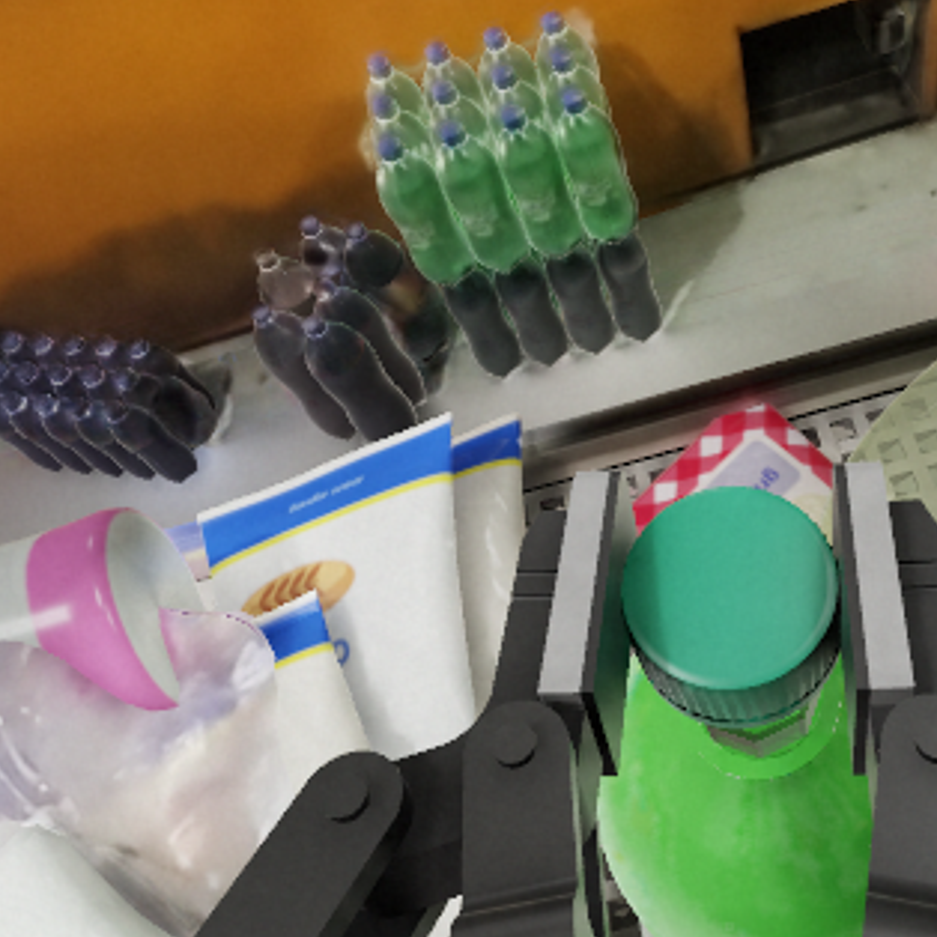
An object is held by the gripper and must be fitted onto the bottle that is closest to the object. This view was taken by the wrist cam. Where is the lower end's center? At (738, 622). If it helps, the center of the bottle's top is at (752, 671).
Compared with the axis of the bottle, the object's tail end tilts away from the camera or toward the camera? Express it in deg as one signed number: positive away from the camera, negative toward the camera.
0

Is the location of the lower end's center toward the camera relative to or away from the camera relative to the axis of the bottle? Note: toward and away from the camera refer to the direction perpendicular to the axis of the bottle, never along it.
Toward

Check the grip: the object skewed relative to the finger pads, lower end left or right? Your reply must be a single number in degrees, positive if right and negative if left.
+2

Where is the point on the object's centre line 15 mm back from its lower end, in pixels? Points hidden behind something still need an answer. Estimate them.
(728, 584)

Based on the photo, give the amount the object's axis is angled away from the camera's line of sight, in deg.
21 degrees

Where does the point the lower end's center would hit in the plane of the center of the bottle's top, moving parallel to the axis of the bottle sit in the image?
(761, 707)
